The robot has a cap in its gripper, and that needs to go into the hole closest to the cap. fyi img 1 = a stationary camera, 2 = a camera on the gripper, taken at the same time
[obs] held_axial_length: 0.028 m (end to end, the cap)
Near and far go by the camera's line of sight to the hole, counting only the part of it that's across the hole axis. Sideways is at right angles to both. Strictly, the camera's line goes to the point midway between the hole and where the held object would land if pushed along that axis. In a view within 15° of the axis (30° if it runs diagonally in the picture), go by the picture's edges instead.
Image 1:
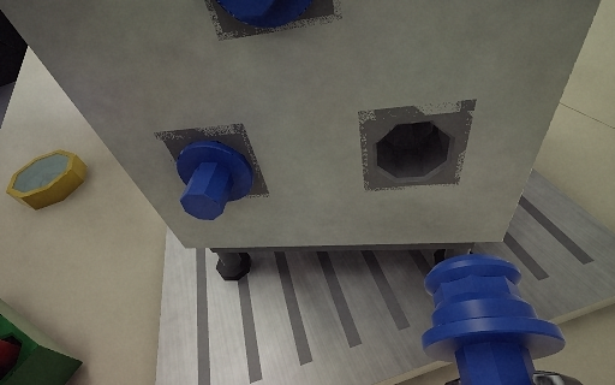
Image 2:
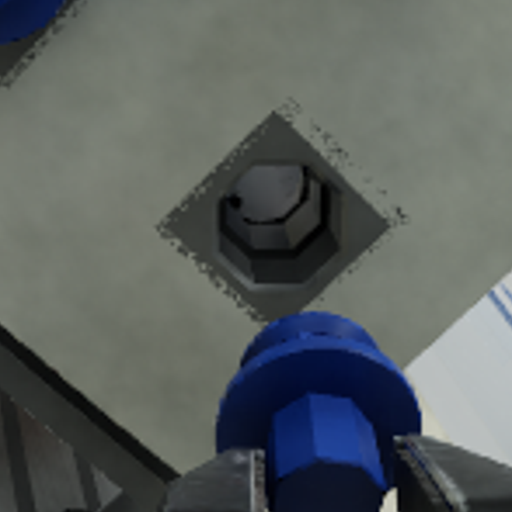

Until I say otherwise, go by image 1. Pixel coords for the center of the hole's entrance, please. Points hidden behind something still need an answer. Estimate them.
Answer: (412, 154)
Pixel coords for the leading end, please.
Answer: (467, 270)
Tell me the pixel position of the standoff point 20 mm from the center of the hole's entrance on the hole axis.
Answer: (422, 209)
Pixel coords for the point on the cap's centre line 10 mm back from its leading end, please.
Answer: (481, 319)
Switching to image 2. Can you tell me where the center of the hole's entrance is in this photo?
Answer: (279, 227)
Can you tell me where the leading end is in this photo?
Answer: (310, 370)
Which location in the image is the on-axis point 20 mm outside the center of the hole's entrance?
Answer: (292, 267)
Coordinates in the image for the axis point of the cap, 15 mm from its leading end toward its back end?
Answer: (319, 435)
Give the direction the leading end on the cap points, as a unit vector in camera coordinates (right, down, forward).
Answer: [0.01, -0.43, 0.90]
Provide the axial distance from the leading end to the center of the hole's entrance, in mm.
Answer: 32.2 mm
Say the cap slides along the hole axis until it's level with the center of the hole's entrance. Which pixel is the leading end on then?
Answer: (287, 285)
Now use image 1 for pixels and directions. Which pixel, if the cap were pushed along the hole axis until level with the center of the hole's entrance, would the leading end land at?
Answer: (439, 168)
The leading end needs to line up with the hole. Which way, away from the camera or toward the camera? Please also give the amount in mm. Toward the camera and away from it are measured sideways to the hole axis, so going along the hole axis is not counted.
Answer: Toward, 7.4 mm
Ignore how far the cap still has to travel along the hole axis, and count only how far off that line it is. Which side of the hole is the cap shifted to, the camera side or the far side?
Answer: The far side, 7.4 mm.
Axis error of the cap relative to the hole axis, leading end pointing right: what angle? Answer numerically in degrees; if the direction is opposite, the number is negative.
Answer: 0
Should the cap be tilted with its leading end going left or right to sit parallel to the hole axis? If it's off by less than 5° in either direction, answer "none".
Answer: none
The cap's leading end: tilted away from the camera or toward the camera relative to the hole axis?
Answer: Toward
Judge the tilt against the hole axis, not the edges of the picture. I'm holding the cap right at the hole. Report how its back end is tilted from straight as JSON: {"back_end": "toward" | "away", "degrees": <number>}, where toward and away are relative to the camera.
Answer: {"back_end": "away", "degrees": 6}
